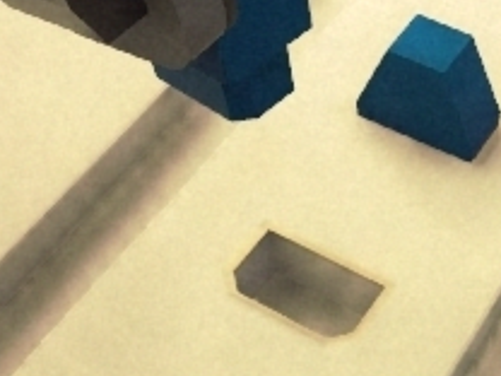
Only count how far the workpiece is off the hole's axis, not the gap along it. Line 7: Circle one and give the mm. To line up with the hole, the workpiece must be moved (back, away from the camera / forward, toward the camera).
Forward, toward the camera, 3 mm
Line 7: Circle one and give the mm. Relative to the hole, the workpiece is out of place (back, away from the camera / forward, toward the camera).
Back, away from the camera, 3 mm
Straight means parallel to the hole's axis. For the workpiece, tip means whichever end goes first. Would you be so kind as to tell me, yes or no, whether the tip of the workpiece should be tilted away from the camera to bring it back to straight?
Yes
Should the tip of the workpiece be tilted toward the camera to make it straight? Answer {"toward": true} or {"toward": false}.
{"toward": false}
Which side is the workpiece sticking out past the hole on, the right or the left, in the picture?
left
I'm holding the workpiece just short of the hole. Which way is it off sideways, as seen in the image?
Left.
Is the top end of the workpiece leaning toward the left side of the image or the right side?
Left side
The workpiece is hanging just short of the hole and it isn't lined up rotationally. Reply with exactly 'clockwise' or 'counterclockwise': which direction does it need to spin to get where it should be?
counterclockwise
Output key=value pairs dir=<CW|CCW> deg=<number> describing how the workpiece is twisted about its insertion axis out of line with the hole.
dir=CW deg=11
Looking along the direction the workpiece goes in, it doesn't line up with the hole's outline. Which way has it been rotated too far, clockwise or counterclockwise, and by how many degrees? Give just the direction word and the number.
clockwise 11
